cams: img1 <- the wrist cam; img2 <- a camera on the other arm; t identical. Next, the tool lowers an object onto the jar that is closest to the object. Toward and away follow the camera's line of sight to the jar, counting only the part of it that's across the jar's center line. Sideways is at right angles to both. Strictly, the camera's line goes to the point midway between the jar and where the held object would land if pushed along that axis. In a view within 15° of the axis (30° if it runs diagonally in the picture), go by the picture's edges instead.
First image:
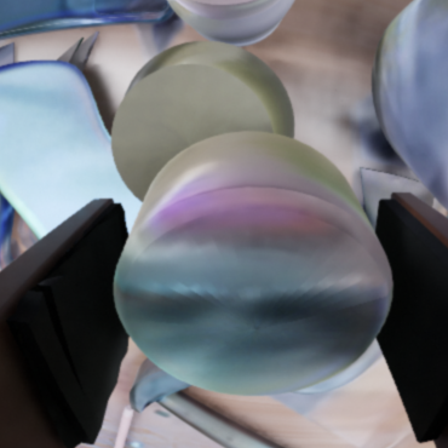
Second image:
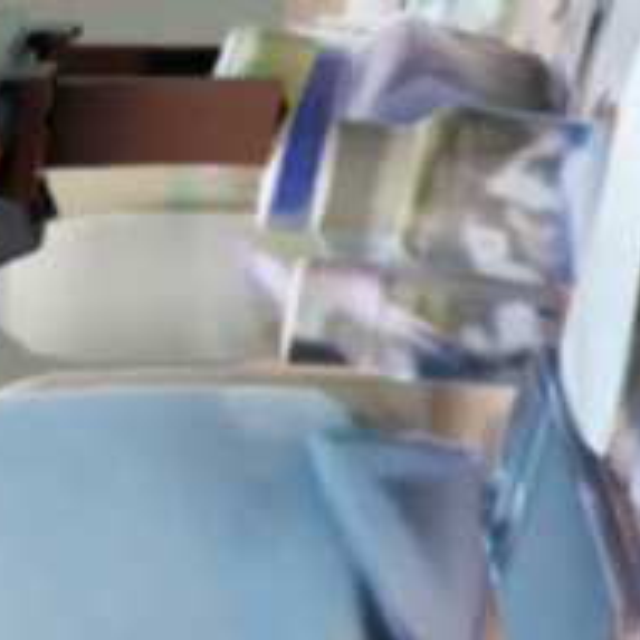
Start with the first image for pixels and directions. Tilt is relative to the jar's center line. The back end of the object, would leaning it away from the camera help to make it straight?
No
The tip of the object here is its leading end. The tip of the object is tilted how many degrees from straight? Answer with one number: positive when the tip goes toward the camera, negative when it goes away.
+10°
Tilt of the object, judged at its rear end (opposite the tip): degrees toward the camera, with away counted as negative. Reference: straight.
-10°
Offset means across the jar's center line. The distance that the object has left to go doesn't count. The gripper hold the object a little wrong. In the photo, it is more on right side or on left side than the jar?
Right side
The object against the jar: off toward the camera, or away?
away
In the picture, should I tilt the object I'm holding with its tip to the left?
No
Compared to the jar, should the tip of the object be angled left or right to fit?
Right.
